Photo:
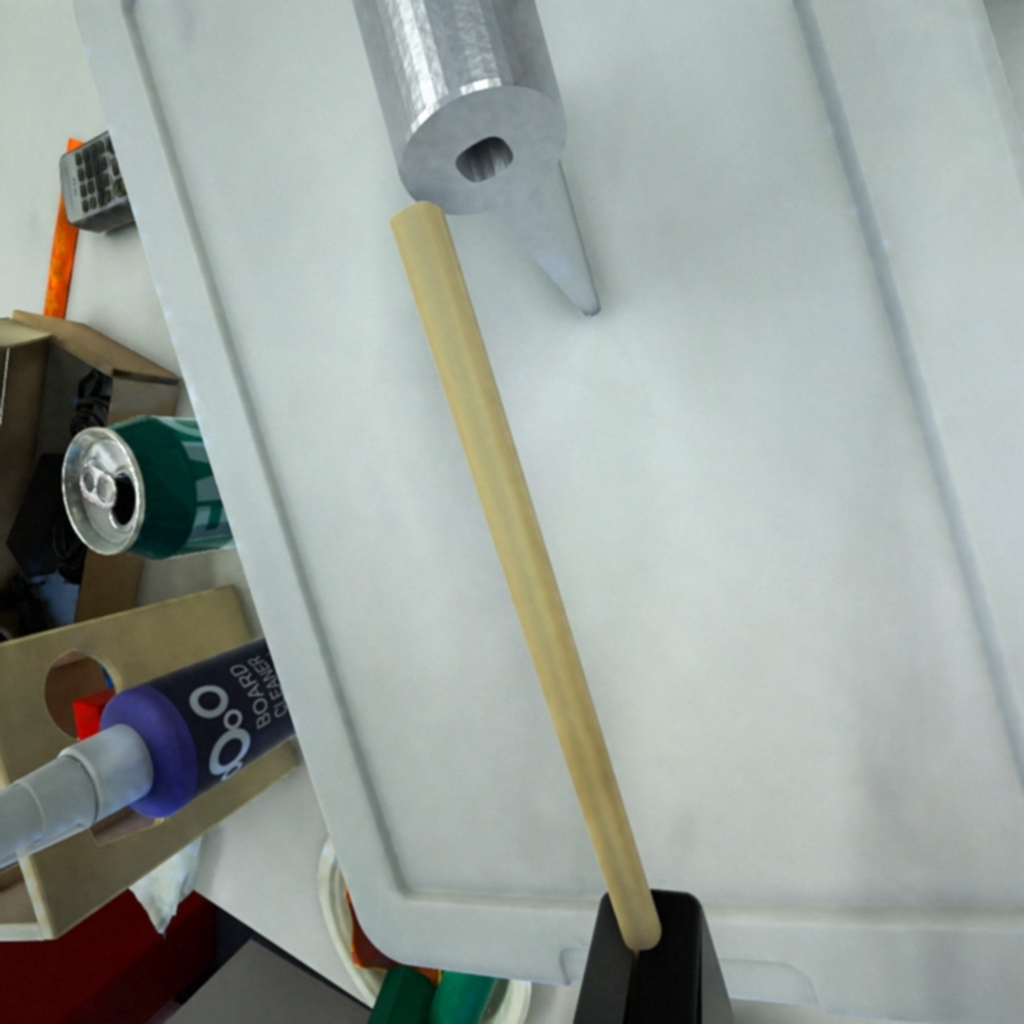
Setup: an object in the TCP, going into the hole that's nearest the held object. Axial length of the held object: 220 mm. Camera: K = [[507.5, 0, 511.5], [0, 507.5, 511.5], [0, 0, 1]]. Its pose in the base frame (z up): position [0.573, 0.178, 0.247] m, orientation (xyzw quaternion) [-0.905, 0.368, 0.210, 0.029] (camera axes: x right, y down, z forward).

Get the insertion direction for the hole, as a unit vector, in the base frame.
[0.49, 0.87, 0.00]

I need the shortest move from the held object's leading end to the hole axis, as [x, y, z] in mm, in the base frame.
[5.6, -3.1, -6.9]

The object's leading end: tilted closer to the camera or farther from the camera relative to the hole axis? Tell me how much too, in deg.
closer, 9.0 degrees

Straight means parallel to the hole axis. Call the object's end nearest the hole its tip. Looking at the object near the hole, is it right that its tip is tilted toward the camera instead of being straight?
Yes

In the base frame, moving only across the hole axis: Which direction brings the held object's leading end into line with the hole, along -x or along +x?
+x

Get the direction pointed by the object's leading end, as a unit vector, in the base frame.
[0.50, 0.85, 0.16]

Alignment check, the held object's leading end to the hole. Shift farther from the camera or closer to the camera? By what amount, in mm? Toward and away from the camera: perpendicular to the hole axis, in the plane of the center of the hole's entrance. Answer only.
farther, 4 mm

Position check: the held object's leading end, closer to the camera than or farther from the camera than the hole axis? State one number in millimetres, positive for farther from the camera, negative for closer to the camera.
-4

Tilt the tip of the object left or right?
Right

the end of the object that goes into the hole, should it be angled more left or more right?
right
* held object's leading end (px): (416, 214)
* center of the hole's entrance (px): (484, 160)
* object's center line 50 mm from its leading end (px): (553, 652)
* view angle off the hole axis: 55.6 degrees
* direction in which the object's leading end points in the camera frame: [-0.30, -0.94, -0.15]
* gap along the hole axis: 6 mm
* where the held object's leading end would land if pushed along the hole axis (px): (400, 158)
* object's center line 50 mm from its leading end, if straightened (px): (543, 684)
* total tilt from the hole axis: 9.2 degrees
